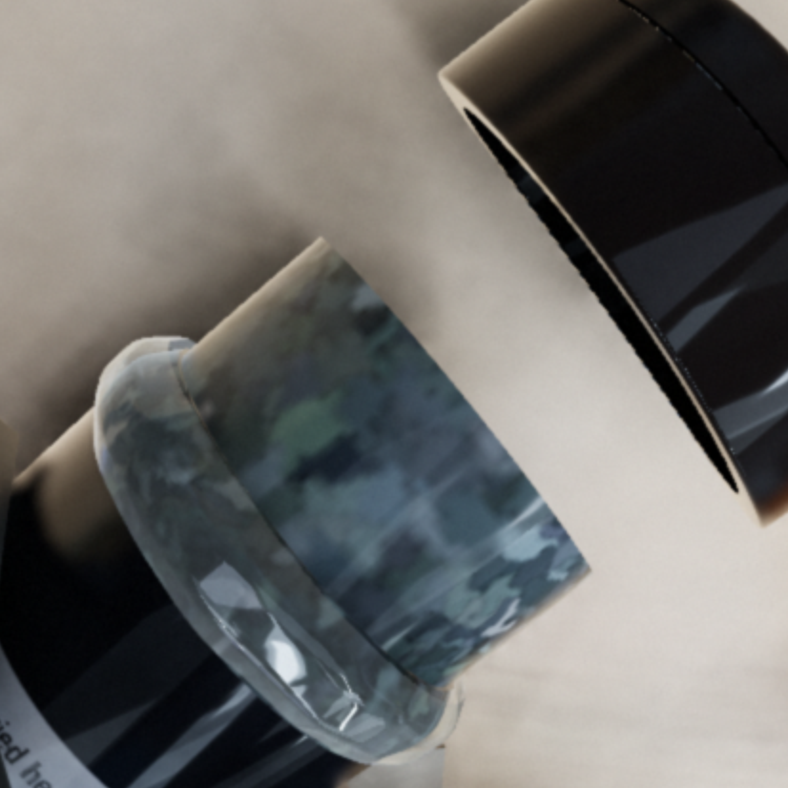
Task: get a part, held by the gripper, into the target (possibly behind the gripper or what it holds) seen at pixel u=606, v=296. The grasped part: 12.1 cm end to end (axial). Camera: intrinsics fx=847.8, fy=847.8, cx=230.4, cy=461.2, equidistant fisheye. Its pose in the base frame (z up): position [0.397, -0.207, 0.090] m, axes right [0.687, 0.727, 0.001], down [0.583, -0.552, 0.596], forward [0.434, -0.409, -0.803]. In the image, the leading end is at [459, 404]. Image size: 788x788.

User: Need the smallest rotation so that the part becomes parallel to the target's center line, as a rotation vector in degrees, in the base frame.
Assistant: [12, 0, 3]
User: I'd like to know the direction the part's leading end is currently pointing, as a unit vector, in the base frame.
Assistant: [0.05, 0.98, -0.20]
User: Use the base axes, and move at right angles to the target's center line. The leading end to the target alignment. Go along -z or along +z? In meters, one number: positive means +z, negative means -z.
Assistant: 0.001
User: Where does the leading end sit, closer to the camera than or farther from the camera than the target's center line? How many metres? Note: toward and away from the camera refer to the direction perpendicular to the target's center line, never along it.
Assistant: Unclear from this view: somewhere between 0.009 m closer and 0.007 m farther. I'd look again from closer, or from another side.
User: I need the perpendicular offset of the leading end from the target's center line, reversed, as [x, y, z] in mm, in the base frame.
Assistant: [-1.1, 0.0, 1.5]
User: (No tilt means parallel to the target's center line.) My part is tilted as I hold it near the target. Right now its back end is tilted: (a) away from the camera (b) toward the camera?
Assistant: b
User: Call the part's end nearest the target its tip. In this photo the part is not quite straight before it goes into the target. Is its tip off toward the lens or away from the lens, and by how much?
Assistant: Away from the lens, 11°
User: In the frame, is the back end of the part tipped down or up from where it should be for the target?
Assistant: down
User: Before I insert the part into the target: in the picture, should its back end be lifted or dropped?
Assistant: Lifted
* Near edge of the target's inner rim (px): [618, 287]
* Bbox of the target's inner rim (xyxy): [463, 106, 739, 492]
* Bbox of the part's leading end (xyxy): [321, 237, 592, 574]
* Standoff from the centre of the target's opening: 0.017 m
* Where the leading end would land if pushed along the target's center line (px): [606, 297]
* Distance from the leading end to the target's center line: 0.002 m
